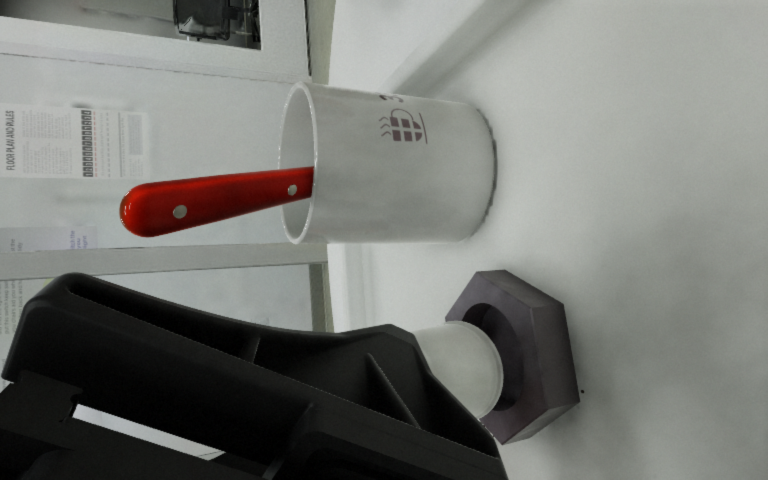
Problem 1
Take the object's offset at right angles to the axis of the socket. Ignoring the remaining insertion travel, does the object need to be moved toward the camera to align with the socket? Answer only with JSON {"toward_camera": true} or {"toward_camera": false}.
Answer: {"toward_camera": true}

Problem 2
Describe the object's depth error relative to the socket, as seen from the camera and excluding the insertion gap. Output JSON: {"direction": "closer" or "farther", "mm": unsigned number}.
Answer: {"direction": "farther", "mm": 3.7}

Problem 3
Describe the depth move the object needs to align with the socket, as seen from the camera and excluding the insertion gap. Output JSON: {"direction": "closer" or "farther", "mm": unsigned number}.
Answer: {"direction": "closer", "mm": 3.7}

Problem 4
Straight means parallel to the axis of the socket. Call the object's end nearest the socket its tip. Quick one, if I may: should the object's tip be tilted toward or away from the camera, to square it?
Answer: Toward

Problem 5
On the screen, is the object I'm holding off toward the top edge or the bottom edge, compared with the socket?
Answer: bottom

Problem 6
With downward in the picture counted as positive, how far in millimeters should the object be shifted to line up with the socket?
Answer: -4.0 mm
